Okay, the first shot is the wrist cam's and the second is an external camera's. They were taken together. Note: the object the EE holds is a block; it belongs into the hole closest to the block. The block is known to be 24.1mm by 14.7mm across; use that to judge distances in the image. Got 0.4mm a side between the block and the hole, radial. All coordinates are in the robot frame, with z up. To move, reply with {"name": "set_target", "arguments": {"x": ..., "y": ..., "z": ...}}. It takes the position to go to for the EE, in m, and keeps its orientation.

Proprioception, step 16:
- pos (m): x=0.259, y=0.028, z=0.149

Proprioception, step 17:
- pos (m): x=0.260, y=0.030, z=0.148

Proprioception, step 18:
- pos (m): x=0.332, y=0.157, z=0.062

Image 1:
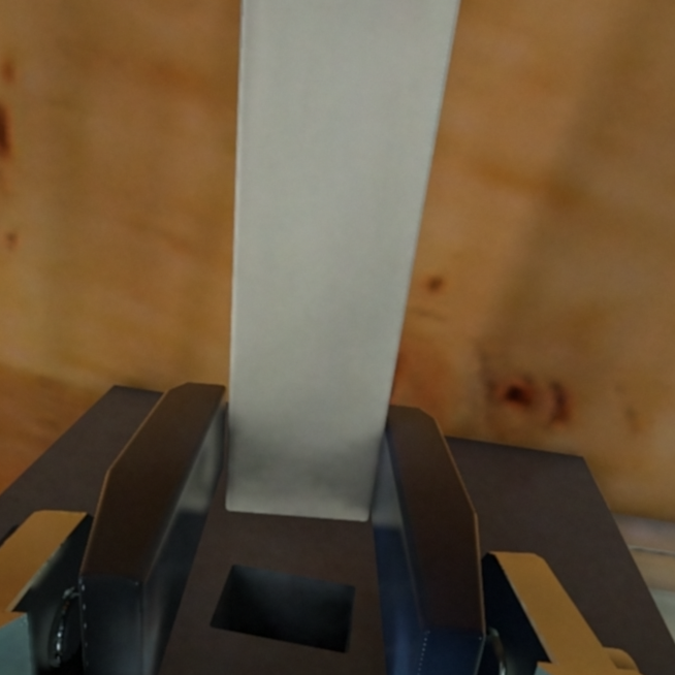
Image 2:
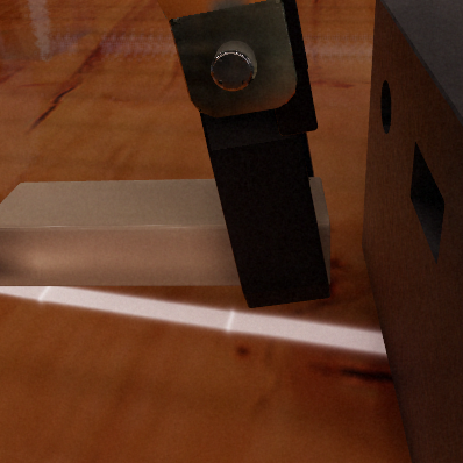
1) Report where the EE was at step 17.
x=0.260, y=0.030, z=0.148
